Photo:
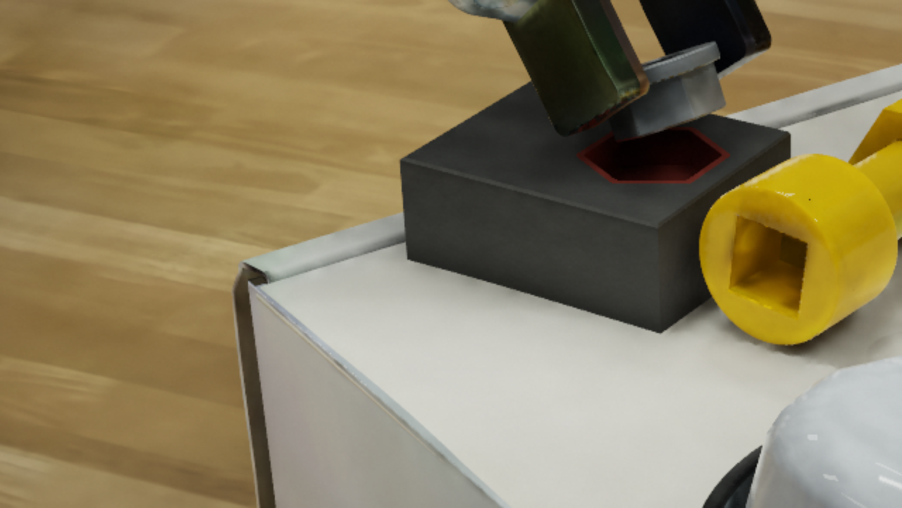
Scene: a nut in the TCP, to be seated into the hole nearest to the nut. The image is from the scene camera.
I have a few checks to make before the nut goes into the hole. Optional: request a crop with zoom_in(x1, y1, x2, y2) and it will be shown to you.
zoom_in(520, 0, 810, 290)
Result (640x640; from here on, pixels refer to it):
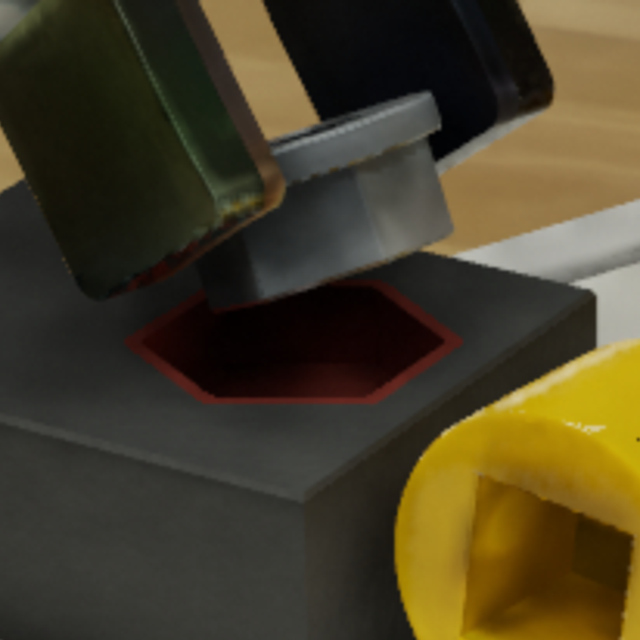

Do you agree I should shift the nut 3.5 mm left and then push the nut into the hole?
Not yet. Swing the nut's upper end 17 degrees right and 21 degrees to the near side, pivoting on its leading end. Then make that move, and guide it straight in.
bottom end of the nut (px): x=333, y=274
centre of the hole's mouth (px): x=292, y=341
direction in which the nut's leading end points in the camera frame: [0.32, 0.94, 0.07]
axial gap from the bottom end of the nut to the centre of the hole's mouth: 6.3 mm
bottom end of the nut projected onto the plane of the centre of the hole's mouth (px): x=335, y=344
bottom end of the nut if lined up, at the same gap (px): x=290, y=271
